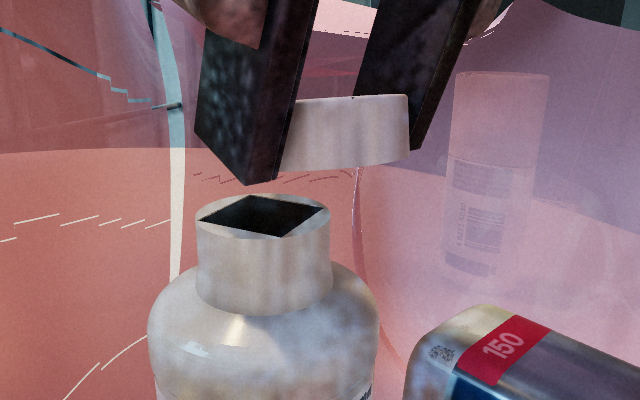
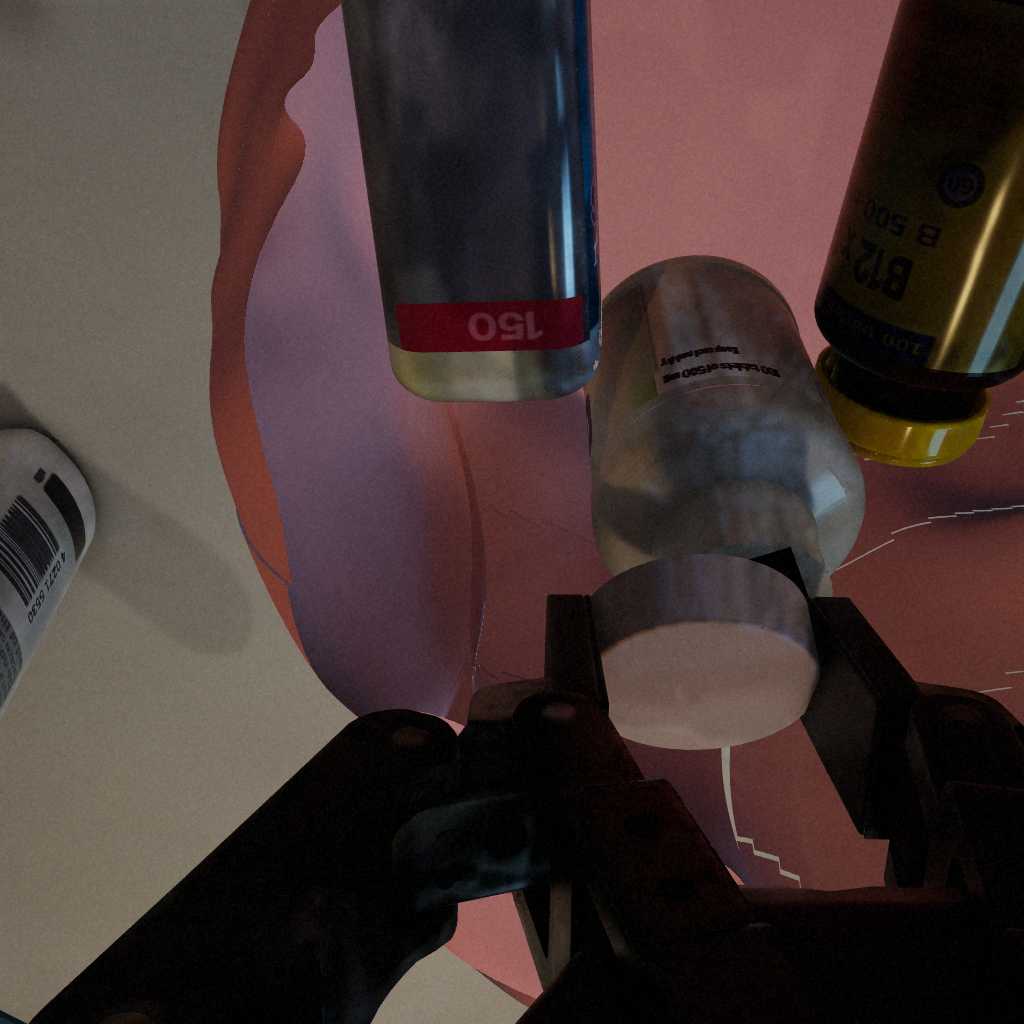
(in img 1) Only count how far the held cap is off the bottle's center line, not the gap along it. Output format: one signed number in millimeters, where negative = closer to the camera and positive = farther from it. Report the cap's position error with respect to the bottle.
2.9
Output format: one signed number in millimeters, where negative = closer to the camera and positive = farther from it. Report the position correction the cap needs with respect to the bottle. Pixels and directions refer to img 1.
-2.9
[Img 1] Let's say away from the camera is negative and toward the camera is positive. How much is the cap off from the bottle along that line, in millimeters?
-2.9 mm
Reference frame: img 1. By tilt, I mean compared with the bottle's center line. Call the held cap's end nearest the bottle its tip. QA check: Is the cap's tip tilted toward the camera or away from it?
The tip is tilted 8° toward the camera.
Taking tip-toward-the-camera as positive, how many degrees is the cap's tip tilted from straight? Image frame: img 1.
8 degrees
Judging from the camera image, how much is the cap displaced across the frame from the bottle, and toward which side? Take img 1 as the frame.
13.4 mm toward the right
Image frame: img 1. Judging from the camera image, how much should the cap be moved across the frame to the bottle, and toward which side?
13.4 mm toward the left
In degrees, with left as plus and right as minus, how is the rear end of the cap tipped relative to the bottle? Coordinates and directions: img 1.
+4°
